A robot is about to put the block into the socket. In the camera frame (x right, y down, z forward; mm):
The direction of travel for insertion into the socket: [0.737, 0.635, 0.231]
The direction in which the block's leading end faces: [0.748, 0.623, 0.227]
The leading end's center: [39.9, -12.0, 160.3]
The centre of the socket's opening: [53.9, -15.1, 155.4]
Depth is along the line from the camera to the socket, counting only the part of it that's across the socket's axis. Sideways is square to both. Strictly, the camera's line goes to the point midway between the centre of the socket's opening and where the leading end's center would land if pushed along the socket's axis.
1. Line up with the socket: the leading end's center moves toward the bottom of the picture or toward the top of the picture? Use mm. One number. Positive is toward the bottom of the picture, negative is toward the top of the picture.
-12.9
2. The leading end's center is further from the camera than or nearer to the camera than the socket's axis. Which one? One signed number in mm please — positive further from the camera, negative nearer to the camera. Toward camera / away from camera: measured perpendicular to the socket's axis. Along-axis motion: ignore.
3.5
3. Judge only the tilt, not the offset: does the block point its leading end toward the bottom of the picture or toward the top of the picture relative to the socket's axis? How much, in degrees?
Up, 1.0°
